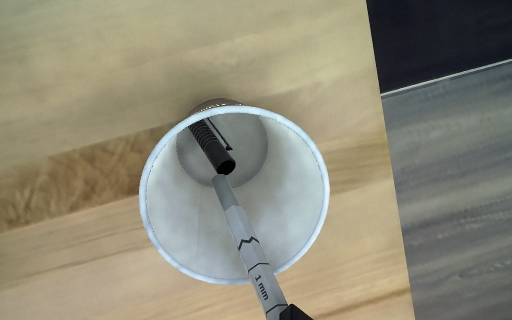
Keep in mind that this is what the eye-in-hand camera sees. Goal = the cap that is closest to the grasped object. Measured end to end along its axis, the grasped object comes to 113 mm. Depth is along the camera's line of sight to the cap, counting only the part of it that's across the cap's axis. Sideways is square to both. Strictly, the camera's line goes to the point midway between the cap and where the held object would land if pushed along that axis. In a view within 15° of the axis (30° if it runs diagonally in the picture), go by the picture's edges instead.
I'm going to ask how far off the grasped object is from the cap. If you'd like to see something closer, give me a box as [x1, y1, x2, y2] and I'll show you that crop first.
[170, 140, 270, 240]
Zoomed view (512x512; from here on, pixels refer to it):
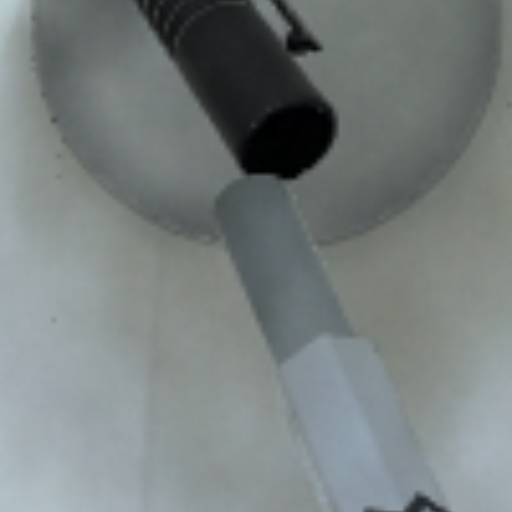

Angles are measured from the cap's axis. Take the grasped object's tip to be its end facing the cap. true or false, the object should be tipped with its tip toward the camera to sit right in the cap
true

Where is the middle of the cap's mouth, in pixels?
[289, 142]

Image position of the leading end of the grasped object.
[251, 204]

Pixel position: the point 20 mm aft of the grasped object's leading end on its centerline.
[306, 328]

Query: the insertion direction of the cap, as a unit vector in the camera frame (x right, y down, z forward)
[-0.47, -0.61, 0.64]

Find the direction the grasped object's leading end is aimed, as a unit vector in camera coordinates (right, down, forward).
[-0.34, -0.61, 0.72]

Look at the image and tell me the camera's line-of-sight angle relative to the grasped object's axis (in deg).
44°

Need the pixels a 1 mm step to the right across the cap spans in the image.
9.0

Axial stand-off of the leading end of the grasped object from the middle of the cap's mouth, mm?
5.5 mm

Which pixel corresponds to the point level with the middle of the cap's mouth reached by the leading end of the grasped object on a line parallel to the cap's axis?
[231, 173]

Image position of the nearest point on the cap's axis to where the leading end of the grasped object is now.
[310, 172]
